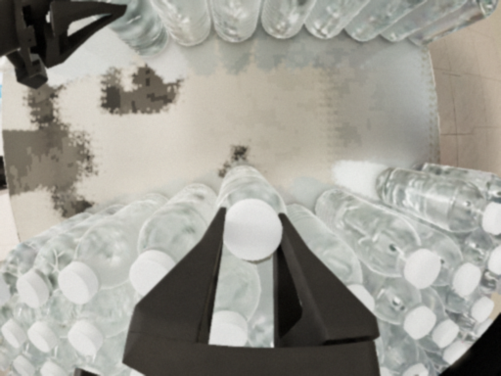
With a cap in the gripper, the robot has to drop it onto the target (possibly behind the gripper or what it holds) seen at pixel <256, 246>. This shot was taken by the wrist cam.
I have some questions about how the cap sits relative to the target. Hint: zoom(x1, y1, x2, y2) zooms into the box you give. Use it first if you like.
zoom(190, 150, 330, 290)
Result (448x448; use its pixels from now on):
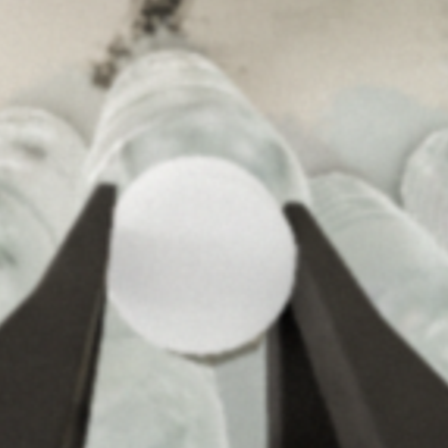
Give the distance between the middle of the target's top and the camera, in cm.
13.9 cm
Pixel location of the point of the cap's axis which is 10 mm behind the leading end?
(200, 260)
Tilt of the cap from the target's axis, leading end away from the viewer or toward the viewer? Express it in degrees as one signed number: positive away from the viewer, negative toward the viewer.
+2
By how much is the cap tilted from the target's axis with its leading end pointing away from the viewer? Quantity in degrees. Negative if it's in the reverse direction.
+2
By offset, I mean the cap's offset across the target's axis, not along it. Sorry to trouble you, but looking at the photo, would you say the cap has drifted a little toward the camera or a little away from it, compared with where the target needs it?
toward
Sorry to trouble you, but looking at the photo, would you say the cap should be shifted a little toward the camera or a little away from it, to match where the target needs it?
away
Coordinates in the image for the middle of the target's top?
(213, 308)
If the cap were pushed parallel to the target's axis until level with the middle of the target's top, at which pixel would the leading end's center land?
(194, 233)
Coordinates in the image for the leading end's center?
(195, 242)
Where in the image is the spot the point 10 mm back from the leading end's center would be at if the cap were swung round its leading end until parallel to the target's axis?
(199, 262)
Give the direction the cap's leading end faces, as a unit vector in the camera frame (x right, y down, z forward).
[-0.07, -0.13, 0.99]
